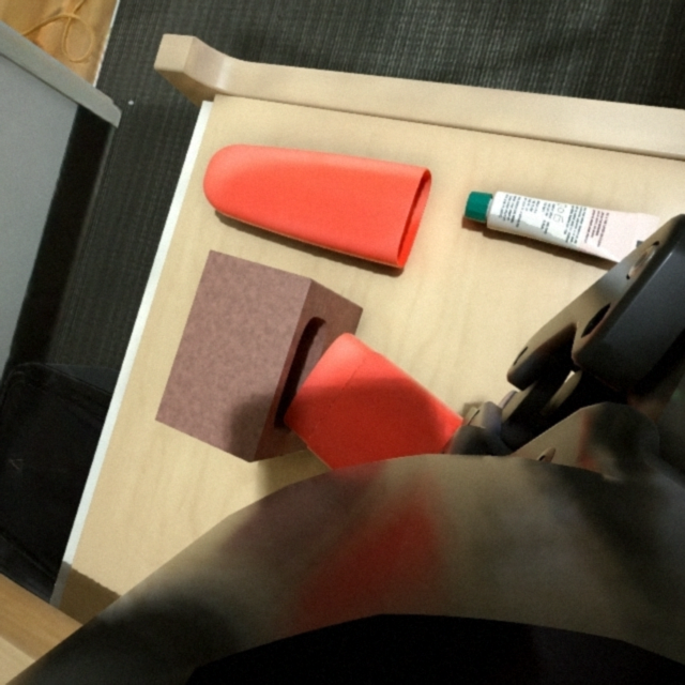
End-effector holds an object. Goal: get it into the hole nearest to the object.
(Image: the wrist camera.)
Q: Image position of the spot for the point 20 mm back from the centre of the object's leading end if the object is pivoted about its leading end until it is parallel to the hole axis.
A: (368, 396)

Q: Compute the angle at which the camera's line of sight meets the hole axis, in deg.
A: 66

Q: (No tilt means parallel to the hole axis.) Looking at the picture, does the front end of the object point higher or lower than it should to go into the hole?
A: higher

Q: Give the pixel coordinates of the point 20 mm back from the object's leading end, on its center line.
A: (358, 412)

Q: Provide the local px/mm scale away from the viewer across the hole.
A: 1.1

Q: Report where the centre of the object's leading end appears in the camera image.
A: (319, 378)

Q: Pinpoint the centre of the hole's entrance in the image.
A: (301, 376)

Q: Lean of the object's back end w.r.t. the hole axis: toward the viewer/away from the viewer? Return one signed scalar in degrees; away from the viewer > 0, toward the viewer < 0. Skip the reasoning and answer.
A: -3

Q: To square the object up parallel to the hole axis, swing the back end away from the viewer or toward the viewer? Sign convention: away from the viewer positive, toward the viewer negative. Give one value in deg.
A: 3

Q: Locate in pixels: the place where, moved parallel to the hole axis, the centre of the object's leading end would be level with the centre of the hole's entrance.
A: (303, 372)

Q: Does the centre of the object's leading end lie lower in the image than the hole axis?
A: no

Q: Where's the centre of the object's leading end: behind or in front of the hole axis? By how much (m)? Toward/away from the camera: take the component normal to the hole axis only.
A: 0.0003 m behind

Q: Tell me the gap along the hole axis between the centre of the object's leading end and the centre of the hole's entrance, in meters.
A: 0.0068

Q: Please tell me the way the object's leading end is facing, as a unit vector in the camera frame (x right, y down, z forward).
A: [-0.72, -0.56, 0.41]

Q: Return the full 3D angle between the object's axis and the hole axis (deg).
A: 19
